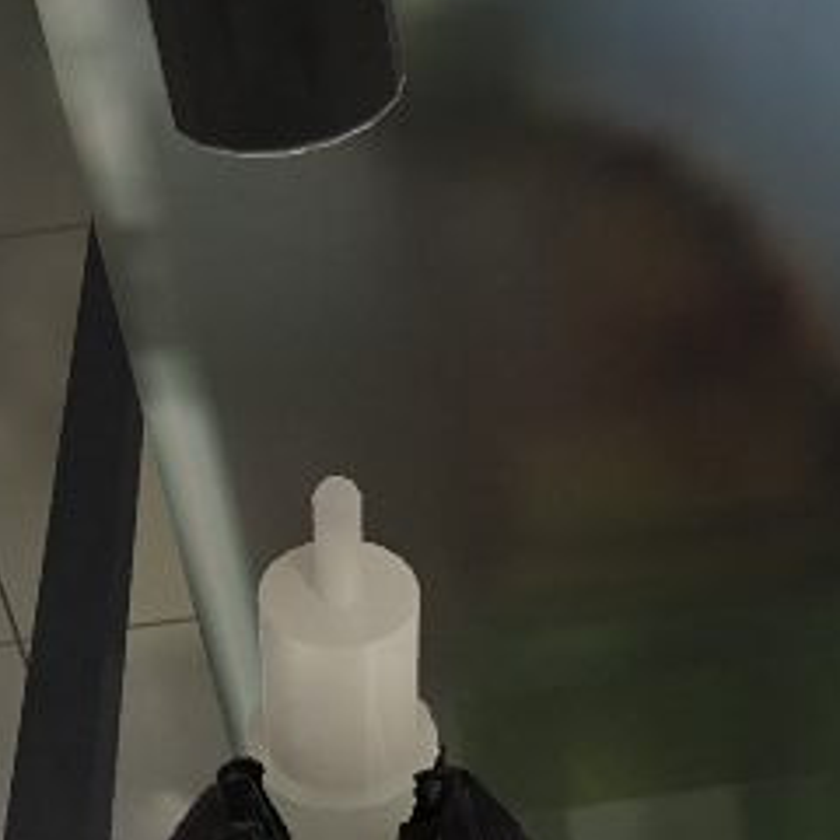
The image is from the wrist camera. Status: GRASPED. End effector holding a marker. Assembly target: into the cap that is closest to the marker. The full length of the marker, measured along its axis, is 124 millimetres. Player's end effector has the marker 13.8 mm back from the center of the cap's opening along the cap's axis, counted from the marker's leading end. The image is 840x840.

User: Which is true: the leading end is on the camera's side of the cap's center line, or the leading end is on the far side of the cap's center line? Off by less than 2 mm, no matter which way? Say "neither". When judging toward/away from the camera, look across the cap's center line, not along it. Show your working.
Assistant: Leading end at (336, 481), cap at (287, 101)
Gap along the axis ≈ 13.8 mm
Pushed straight in, it lands at (285, 213)
Its miss has a component of 108.6 px towards the camera
Scale that way ≈ 11.47 px/mm
Offset = 108.6 / 11.47 = 9.5 mm
So: Camera's side
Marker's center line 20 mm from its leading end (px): (342, 788)
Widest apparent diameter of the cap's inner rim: 199 px
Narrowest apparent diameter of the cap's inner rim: 90 px
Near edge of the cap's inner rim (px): (296, 148)
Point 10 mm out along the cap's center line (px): (322, 291)
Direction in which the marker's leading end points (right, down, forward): [-0.01, -0.80, -0.60]
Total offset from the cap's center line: 9.5 mm
